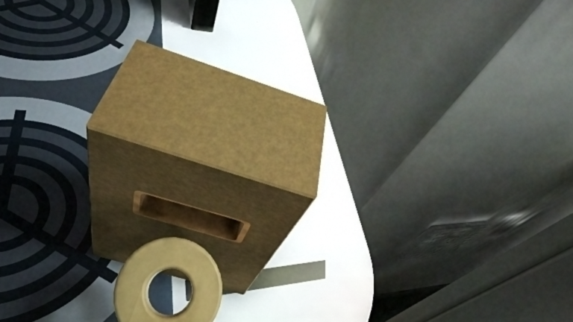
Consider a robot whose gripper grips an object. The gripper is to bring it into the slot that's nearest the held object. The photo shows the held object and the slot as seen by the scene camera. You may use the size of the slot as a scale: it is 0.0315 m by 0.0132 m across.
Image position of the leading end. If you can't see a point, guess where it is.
(185, 239)
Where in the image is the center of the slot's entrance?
(190, 218)
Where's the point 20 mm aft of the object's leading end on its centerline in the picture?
(163, 310)
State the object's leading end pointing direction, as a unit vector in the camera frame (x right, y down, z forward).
[0.24, -0.93, 0.29]
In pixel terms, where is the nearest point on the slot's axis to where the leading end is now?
(183, 241)
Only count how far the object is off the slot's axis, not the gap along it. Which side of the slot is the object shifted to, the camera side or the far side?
The camera side, 1.5 mm.
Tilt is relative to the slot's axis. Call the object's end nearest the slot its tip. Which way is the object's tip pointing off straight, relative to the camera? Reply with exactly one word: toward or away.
toward
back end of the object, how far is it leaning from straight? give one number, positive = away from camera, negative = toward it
+22°
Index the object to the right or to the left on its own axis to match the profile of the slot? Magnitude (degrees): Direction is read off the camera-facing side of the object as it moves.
right, 1°
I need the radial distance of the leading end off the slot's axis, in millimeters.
1.5 mm
